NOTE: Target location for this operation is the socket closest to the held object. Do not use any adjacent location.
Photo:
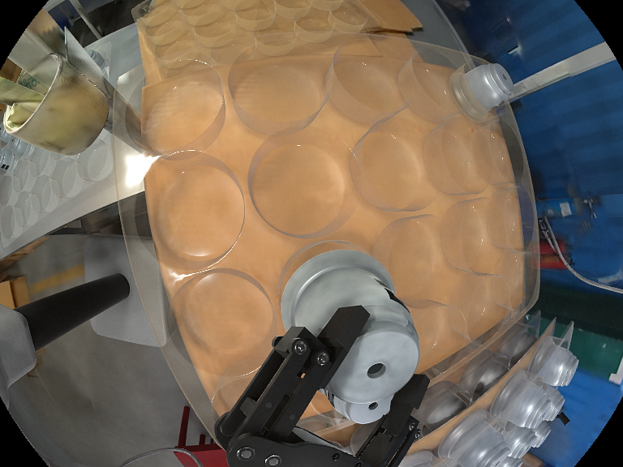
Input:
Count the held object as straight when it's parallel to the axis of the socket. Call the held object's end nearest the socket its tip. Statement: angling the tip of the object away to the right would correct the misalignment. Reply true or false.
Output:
false

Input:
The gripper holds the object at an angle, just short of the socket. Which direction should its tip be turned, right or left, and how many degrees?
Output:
Left, 6 degrees

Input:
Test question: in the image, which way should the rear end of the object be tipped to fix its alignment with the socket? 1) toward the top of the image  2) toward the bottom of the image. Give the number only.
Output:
1

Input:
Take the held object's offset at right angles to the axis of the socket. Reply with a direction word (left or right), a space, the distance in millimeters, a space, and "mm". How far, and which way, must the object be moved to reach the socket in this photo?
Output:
right 5.5 mm
